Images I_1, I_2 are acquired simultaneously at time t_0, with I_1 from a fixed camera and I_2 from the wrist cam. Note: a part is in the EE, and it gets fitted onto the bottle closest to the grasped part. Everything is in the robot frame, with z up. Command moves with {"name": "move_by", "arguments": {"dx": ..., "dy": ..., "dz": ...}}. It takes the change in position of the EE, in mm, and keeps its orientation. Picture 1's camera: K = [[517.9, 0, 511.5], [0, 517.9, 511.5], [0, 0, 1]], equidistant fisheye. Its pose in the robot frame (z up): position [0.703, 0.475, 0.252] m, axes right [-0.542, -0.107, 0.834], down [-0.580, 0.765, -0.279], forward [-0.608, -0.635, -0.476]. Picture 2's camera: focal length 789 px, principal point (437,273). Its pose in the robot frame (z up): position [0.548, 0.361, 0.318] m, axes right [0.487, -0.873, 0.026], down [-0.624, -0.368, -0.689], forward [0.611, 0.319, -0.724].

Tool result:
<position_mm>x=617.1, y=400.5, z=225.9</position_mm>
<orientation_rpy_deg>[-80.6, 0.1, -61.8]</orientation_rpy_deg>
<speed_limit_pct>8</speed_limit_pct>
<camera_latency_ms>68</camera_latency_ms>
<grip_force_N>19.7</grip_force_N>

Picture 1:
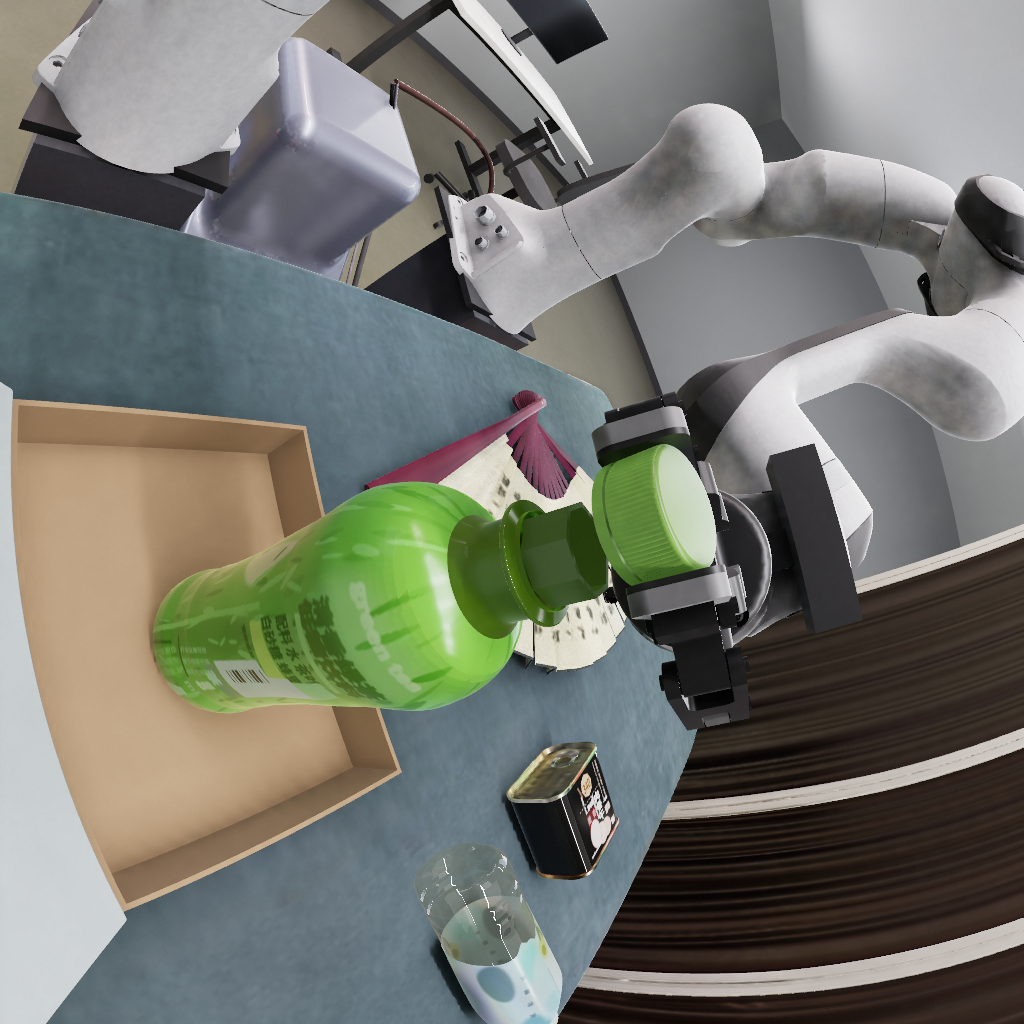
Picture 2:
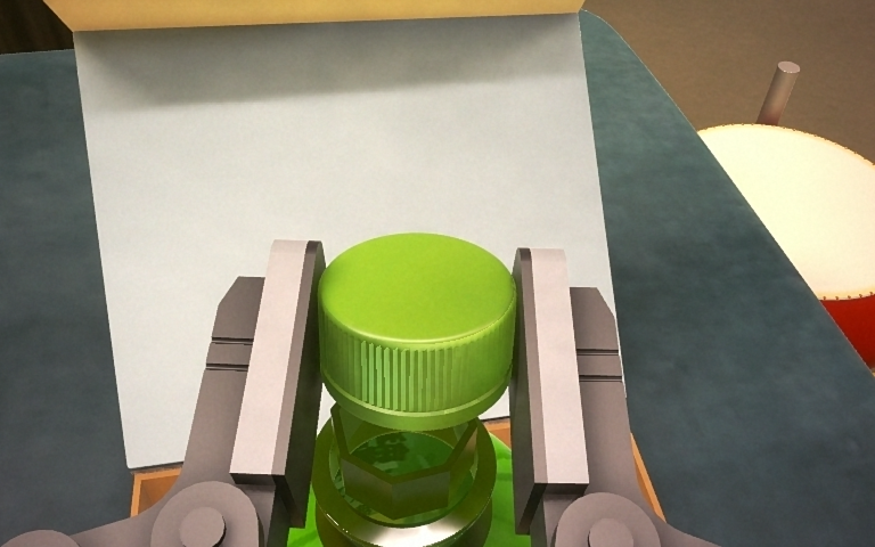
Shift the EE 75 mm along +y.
{"name": "move_by", "arguments": {"dx": 0.0, "dy": 75.0, "dz": 0.0}}
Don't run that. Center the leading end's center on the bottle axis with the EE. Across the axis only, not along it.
{"name": "move_by", "arguments": {"dx": -3.1, "dy": 0.6, "dz": 0.0}}
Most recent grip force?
19.7 N
